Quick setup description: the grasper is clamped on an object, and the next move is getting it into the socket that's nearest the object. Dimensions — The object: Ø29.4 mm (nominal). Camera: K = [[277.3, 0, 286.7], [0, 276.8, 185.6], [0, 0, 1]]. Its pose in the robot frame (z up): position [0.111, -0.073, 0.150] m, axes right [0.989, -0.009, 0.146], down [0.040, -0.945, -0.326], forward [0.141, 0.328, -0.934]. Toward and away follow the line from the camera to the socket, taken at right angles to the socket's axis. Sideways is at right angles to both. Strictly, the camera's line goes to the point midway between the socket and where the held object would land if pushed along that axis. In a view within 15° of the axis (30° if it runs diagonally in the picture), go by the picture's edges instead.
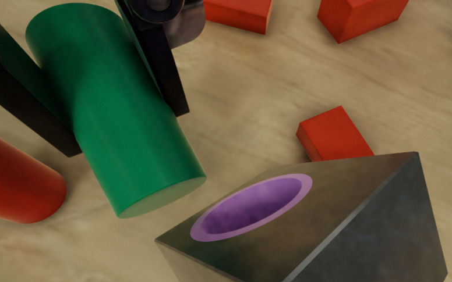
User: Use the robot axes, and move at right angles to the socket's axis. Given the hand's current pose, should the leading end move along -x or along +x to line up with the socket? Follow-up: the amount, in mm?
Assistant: +x, 23.2 mm

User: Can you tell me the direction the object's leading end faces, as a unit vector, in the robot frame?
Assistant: [0.50, -0.84, -0.19]

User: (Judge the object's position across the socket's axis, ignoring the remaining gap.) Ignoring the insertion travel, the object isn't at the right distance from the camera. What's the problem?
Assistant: It's too far from the camera.

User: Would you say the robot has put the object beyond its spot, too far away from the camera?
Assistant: Yes

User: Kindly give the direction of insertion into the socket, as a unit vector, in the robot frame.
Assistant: [0.44, -0.74, -0.51]

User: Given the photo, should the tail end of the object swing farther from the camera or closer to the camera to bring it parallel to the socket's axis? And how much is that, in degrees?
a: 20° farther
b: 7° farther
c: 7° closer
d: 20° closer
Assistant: d

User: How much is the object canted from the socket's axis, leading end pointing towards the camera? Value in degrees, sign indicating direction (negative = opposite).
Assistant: 20
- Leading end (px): (165, 197)
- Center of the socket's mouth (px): (251, 202)
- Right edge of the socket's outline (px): (296, 179)
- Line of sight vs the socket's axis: 72°
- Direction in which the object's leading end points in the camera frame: [0.47, 0.88, -0.03]
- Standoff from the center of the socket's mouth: 9.4 mm
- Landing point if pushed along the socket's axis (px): (179, 222)
